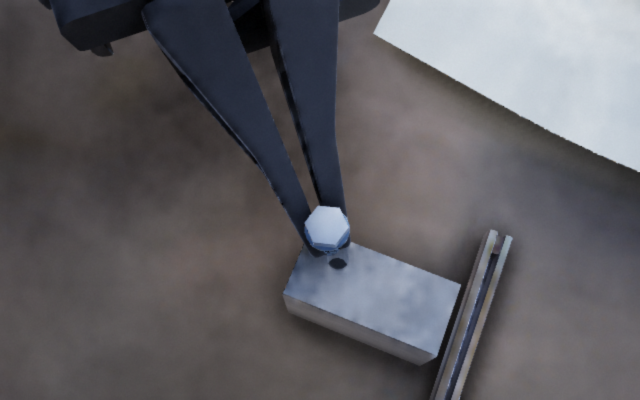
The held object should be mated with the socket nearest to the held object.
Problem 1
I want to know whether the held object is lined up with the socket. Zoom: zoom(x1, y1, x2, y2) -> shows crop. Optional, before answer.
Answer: zoom(280, 190, 380, 290)
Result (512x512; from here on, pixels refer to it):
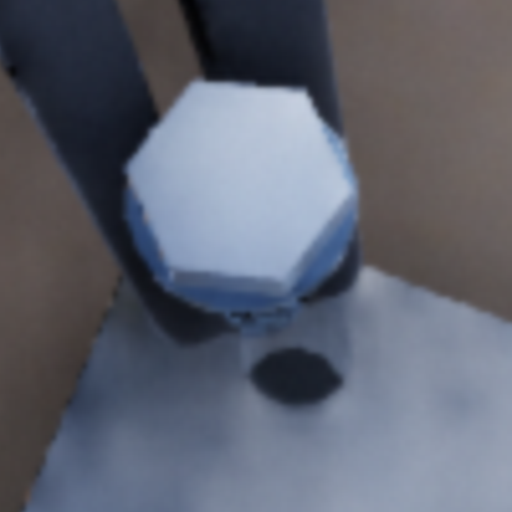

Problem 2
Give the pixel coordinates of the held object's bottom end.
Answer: [255, 289]

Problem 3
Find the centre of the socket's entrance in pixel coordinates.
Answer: [297, 351]

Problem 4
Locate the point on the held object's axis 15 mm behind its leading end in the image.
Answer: [243, 215]

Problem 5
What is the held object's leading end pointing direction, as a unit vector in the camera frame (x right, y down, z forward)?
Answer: [0.05, 0.33, 0.94]

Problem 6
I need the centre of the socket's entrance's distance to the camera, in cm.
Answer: 19.9 cm

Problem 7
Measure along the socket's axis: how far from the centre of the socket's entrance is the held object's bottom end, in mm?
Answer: Hard to tell from nearly end-on: about 4 to 25 mm. A look from the side would settle it.

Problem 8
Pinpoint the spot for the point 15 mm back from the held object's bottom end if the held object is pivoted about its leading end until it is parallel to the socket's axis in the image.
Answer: [256, 217]

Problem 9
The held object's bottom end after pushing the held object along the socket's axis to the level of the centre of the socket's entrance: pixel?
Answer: [253, 335]

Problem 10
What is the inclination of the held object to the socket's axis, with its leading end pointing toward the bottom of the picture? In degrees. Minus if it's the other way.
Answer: +0.5

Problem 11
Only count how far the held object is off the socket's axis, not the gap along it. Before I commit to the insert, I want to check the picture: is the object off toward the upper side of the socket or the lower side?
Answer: It's off toward the upper side in the picture.

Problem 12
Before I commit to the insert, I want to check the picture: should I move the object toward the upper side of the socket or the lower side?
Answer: Move it toward the lower side in the picture.
